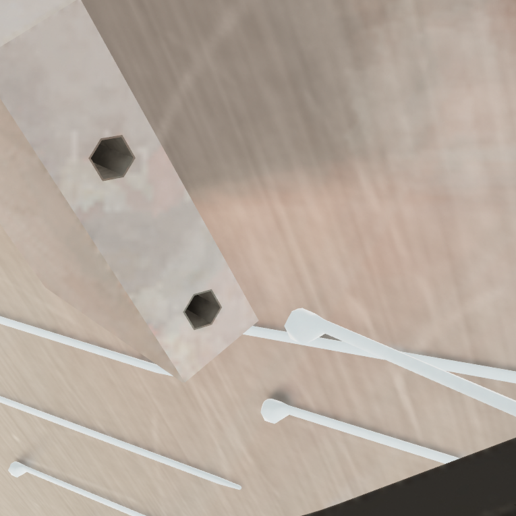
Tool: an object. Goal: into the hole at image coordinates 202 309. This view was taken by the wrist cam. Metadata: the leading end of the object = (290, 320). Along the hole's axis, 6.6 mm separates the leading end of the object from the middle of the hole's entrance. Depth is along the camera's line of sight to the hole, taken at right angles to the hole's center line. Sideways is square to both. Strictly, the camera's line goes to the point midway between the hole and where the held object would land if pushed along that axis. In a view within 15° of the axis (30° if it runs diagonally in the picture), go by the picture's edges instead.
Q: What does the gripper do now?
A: Tilt the object's tail end 3.3° toward the bottom of the picture and 6.8° toward the viewer, pivoting on its leading end. Shift the object 4.6 mm toward the bottom of the picture and 9.6 mm toward the viewer. Then slide it straight in.

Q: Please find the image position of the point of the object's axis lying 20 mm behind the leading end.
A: (394, 366)

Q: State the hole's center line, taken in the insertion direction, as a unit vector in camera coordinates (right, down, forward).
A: [-0.65, -0.29, 0.70]

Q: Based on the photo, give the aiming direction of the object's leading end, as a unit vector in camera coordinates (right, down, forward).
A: [-0.74, -0.29, 0.60]

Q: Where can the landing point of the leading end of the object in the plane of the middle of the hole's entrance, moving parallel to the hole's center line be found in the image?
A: (265, 307)
